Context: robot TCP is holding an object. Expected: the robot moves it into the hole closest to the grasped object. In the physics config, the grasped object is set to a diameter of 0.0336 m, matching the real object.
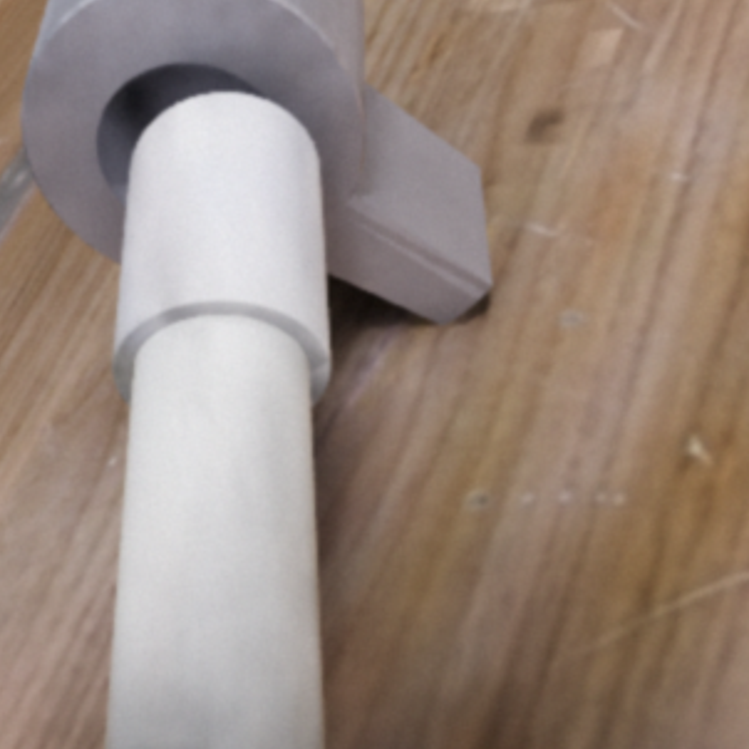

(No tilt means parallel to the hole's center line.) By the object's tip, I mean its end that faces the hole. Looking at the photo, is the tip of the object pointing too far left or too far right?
It's pointing too far left.

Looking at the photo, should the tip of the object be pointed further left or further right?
It should be pointed further right.

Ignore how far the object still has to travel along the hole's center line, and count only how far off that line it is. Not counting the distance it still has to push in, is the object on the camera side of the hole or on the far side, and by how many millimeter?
On the camera side, 1.0 mm.

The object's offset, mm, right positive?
6.4 mm

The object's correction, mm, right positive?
-6.4 mm

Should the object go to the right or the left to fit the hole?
It should go to the left.
